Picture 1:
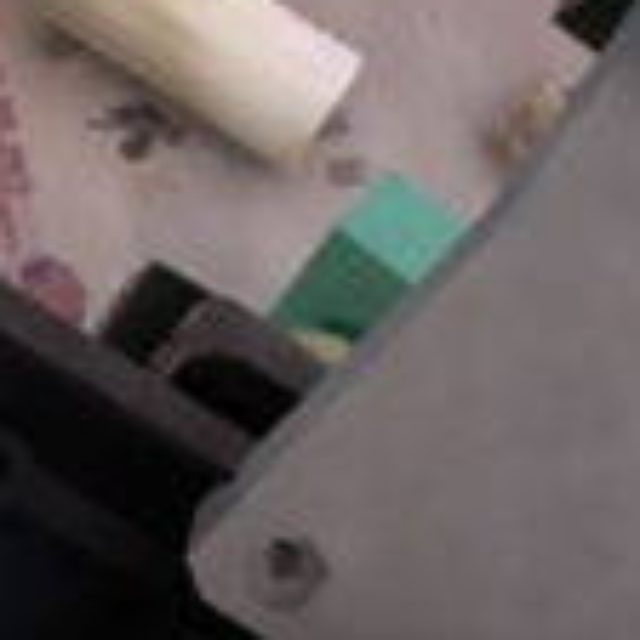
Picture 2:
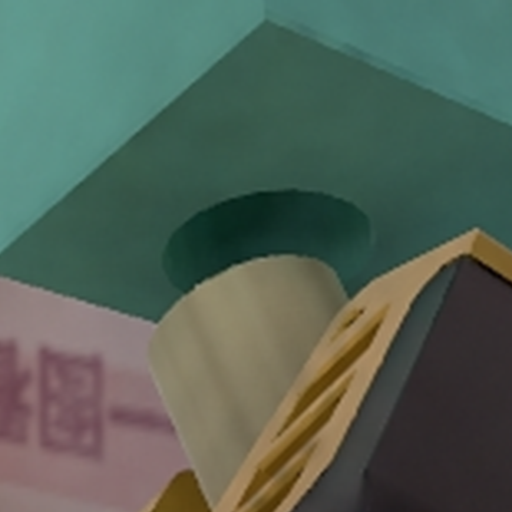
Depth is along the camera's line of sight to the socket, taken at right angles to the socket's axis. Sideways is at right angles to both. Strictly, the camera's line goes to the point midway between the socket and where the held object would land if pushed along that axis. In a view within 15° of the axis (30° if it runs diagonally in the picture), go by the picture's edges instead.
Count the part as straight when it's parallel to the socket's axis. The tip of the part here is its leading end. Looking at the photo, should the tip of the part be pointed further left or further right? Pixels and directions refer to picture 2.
It should be pointed further right.
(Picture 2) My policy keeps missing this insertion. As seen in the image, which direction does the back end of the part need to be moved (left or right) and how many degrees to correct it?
Left, 16 degrees
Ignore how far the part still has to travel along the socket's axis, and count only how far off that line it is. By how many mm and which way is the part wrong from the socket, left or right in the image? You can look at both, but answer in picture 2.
3 mm left
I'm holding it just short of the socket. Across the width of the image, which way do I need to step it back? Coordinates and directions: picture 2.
To the right.
